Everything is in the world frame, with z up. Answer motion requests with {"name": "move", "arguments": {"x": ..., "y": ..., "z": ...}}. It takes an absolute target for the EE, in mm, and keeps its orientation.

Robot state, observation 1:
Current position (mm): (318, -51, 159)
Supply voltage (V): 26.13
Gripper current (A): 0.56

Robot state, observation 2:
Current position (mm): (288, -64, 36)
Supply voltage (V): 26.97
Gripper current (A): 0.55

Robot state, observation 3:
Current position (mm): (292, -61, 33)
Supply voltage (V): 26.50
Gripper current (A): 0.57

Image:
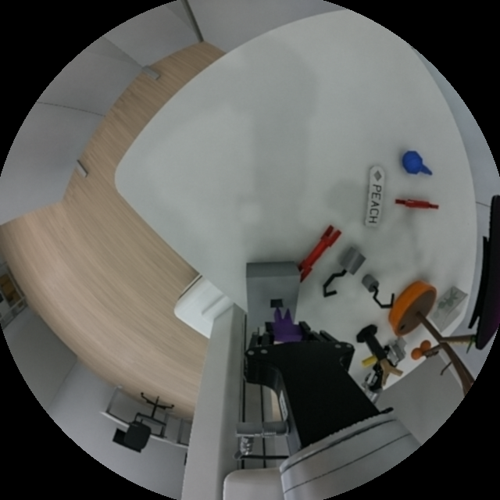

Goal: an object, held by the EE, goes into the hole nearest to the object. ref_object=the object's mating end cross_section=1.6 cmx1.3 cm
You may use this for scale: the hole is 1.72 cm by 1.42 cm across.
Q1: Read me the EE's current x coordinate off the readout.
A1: 292 mm
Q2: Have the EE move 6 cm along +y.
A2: {"name": "move", "arguments": {"x": 292, "y": -1, "z": 33}}
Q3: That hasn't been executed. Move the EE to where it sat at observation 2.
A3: {"name": "move", "arguments": {"x": 288, "y": -64, "z": 36}}
